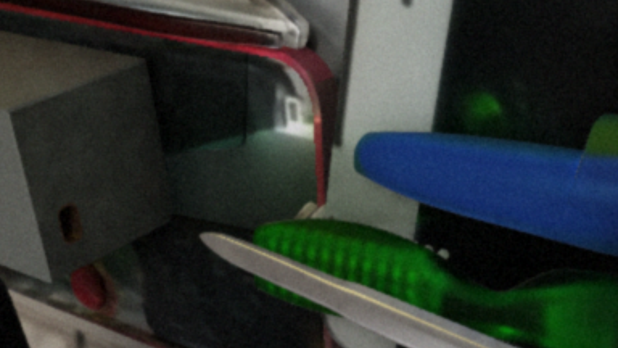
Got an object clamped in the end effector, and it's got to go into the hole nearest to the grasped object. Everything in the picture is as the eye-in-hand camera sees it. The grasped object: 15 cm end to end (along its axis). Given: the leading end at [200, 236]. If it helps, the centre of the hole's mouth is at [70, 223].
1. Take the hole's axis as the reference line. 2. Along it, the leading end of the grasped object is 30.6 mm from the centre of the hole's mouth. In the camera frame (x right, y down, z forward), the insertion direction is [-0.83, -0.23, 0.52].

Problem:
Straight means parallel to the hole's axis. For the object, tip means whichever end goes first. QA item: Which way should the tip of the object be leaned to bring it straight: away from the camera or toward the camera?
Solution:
The tip should be leaned 18° toward the camera.
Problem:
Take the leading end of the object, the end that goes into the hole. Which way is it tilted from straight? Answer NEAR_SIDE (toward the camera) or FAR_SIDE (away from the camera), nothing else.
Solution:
FAR_SIDE
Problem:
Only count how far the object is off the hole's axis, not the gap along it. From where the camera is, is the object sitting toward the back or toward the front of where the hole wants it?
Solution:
back
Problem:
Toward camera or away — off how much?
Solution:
3.9 mm away from the camera.
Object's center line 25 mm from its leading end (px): [266, 264]
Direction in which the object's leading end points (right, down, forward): [-0.62, -0.21, 0.75]
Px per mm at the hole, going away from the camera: 4.1
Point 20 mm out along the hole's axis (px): [138, 245]
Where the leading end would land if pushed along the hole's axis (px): [93, 203]
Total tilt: 18°
